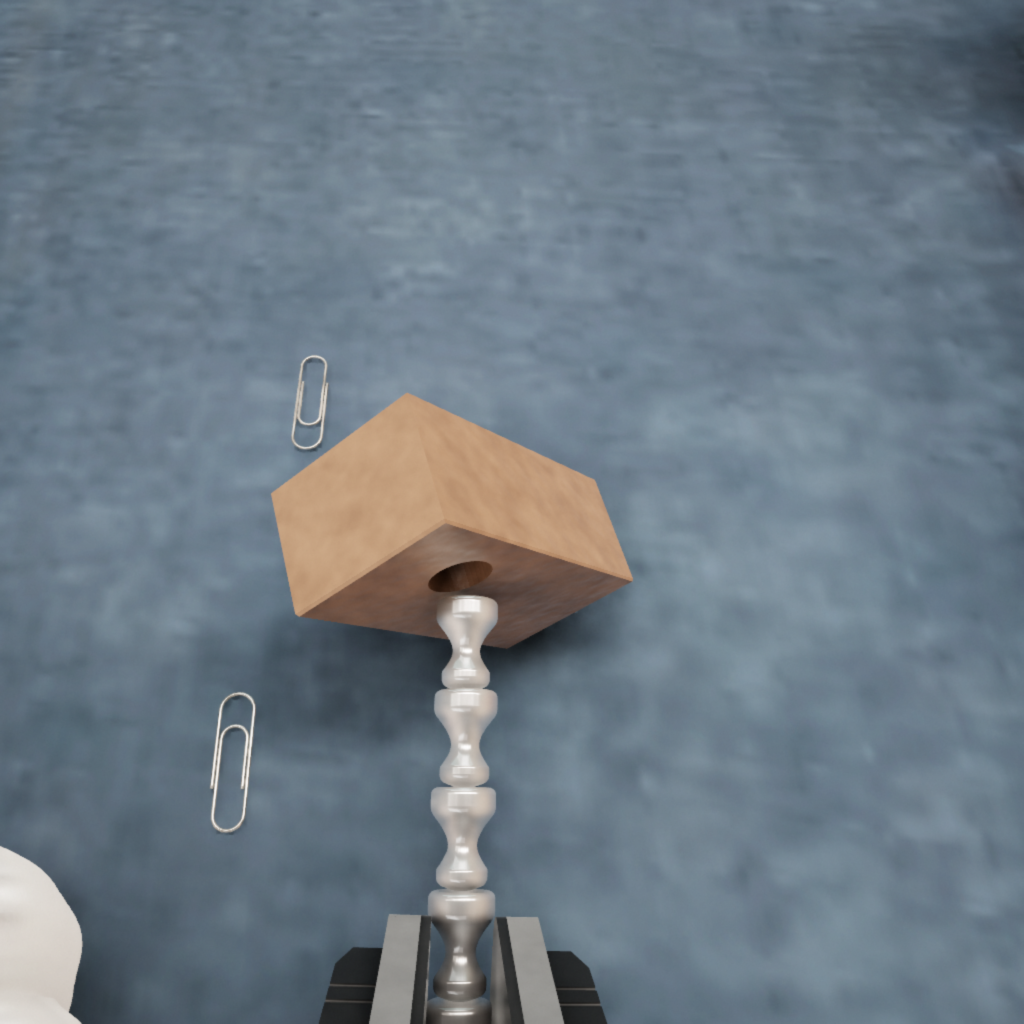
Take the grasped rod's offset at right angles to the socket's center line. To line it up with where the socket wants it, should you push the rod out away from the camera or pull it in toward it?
Pull in

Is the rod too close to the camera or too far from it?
Too far

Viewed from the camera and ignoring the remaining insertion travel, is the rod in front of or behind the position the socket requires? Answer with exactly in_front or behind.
behind

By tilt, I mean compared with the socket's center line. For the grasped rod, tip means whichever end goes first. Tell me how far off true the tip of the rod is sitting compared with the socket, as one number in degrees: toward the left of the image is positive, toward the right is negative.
-17°

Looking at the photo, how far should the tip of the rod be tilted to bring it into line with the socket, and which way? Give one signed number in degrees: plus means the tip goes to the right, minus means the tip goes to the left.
-17°

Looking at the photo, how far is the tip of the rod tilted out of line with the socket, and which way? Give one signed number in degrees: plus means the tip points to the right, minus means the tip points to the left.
17°

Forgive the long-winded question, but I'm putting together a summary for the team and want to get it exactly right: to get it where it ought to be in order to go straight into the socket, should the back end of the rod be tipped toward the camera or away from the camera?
Toward

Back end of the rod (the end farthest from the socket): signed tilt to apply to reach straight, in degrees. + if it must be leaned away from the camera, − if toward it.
-8°

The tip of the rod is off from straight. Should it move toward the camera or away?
away
